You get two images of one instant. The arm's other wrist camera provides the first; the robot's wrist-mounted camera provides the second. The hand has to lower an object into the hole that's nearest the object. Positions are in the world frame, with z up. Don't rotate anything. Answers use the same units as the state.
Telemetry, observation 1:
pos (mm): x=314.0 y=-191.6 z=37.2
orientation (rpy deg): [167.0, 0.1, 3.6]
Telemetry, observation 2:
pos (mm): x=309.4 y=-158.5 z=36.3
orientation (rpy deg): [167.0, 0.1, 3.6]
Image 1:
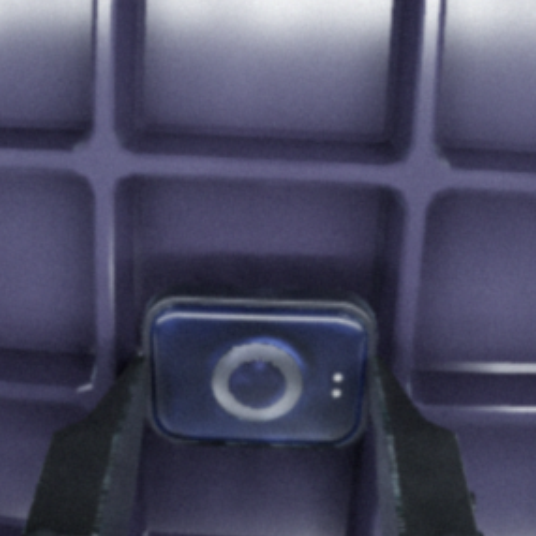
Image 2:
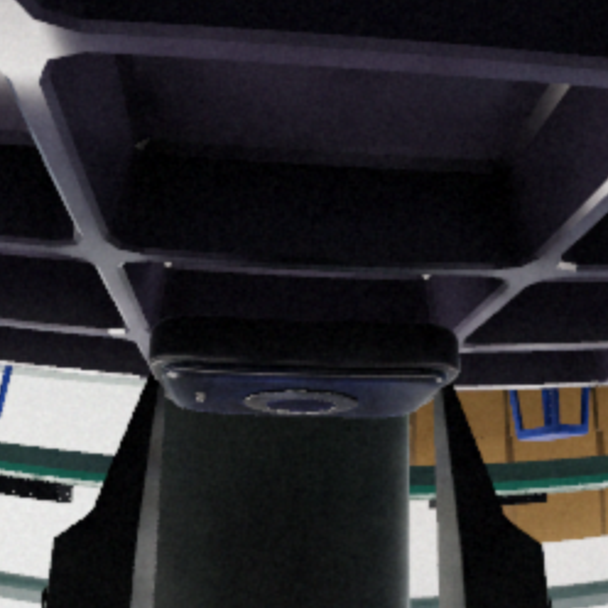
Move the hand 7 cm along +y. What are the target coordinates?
x=309.4 y=-88.5 z=36.3
